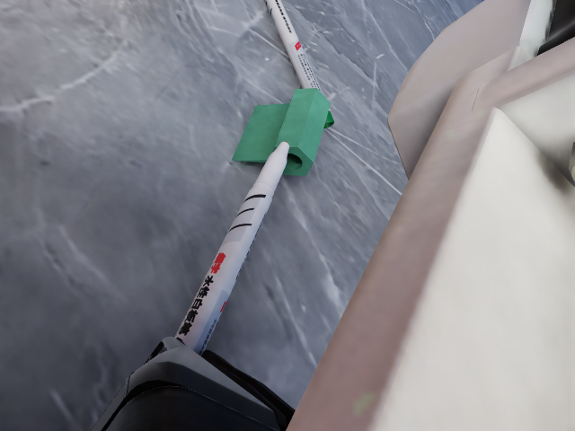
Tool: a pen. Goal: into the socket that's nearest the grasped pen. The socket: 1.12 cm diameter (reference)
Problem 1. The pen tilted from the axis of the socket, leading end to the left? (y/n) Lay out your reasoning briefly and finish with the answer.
Leading end at [286, 141]
50 mm back along its center line: [243, 230]
If it were straight, that would be at [254, 235]
The difference has a component of 11.2 px to the left
At about 2.68 px/mm, that's 11.2 / 2.68 = 4.2 mm
Its tail end leans asin(4.2 / 50) = 5° that way, so its leading end points to the right
=> no
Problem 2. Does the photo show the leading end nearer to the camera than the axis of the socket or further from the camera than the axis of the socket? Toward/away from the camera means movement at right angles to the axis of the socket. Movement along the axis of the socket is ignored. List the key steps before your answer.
Leading end at [286, 141], socket at [290, 161]
Gap along the axis ≈ 0.4 mm
Pushed straight in, it lands at [286, 141]
Its miss has a component of 18.3 px nearer to the camera
Scale that way ≈ 1.46 px/mm
Offset = 18.3 / 1.46 = 12.5 mm
=> nearer
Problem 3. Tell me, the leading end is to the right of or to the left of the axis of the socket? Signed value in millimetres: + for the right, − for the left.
-4.7
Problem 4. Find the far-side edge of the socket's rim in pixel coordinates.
[288, 168]
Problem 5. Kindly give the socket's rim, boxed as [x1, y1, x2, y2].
[279, 153, 302, 169]
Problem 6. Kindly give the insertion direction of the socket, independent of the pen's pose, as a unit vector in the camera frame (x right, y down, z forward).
[0.24, -0.81, 0.54]
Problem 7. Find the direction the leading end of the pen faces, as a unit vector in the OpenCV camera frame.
[0.32, -0.77, 0.55]
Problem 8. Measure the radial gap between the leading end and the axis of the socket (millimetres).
13.4 mm
